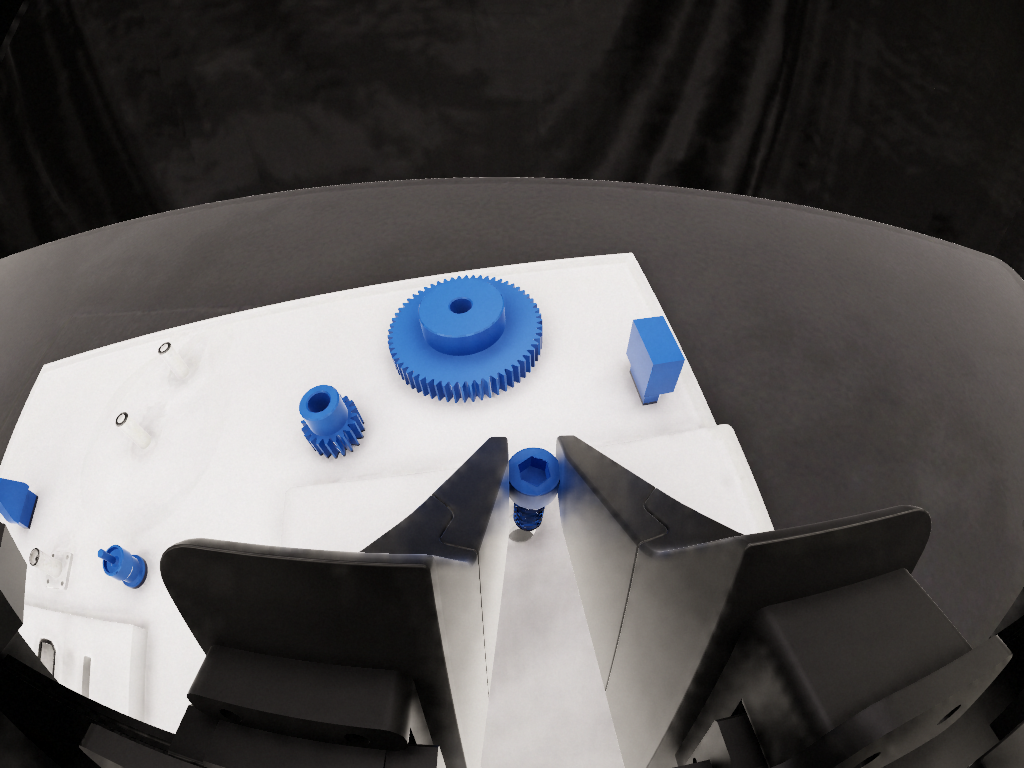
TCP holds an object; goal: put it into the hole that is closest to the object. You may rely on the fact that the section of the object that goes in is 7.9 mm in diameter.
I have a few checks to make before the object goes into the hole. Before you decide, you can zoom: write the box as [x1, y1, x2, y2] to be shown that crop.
[460, 450, 570, 560]
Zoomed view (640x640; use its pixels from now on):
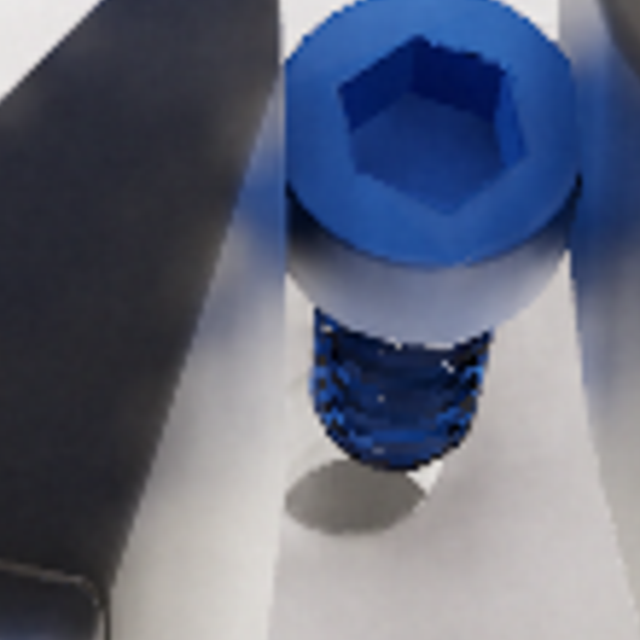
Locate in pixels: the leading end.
[394, 393]
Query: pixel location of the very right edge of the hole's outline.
[440, 441]
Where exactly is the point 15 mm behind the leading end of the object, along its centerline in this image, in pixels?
[412, 260]
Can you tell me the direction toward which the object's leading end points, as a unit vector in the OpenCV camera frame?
[-0.02, 0.62, 0.78]
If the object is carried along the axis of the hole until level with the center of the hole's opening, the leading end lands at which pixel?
[396, 447]
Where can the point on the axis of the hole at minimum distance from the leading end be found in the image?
[343, 394]
